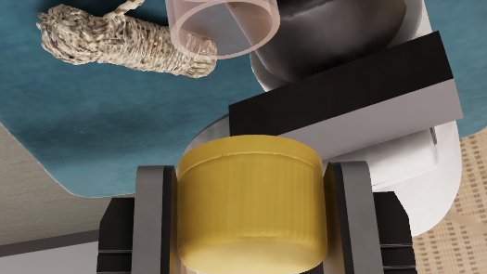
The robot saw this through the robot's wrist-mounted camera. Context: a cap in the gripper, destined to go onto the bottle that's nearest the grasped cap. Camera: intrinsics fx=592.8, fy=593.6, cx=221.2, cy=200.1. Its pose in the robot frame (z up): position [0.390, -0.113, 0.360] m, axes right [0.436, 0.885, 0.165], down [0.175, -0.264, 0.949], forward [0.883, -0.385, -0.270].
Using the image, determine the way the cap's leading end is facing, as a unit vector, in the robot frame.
[0.18, 0.08, -0.98]
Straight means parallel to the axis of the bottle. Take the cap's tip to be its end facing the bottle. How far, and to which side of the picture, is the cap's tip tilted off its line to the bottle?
8° to the right
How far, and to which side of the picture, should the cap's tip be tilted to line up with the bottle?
8° to the left
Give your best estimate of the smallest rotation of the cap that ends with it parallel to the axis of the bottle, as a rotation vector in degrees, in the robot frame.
[-5, 10, 0]
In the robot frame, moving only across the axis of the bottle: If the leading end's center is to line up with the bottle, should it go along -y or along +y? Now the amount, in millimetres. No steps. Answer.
+y, 1 mm
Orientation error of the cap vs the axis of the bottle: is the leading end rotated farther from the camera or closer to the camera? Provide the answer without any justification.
Farther
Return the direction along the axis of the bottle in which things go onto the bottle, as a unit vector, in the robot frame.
[0.00, 0.00, -1.00]
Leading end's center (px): (249, 170)
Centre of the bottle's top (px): (225, 31)
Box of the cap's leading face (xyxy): [177, 134, 322, 198]
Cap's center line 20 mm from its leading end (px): (252, 260)
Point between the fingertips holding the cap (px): (251, 210)
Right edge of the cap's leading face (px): (322, 165)
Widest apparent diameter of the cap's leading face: 145 px
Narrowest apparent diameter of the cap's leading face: 63 px
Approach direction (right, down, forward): [-0.17, -0.95, 0.27]
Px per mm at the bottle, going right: 4.4
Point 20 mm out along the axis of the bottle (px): (241, 111)
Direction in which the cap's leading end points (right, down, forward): [-0.01, -0.92, 0.39]
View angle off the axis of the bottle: 59°
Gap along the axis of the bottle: 34 mm
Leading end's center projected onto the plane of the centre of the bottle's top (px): (223, 31)
